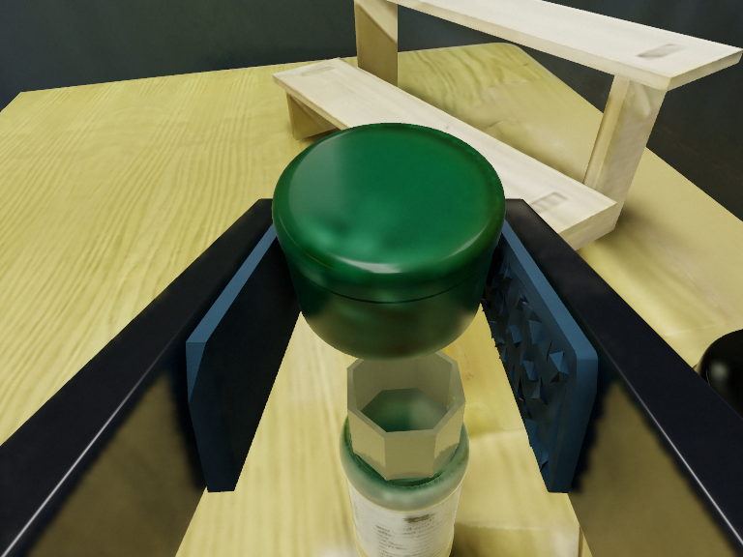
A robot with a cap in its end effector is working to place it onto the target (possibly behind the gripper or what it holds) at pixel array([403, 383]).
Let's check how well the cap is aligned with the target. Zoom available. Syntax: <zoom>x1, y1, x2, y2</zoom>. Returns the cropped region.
<zoom>190, 120, 610, 540</zoom>
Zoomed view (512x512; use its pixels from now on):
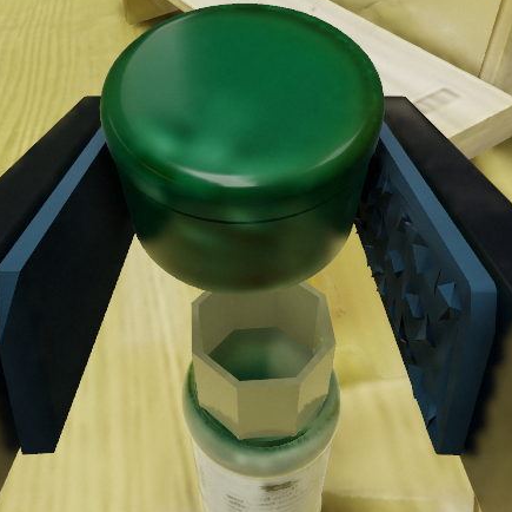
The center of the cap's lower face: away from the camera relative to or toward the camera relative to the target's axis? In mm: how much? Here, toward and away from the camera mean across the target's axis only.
Toward, 0.2 mm
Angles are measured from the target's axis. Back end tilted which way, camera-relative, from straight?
Toward the camera.
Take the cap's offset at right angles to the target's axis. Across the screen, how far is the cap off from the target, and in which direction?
3.0 mm to the left
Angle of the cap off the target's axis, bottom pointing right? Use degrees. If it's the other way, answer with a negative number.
-1
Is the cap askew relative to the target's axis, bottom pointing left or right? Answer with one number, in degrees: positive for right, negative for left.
-1
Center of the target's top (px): (260, 321)
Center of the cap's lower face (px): (242, 196)
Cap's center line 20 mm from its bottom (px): (240, 100)
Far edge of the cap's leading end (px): (242, 117)
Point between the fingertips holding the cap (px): (242, 153)
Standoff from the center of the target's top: 33.1 mm
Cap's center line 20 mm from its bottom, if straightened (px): (239, 84)
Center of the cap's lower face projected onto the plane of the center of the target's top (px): (244, 322)
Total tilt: 10°
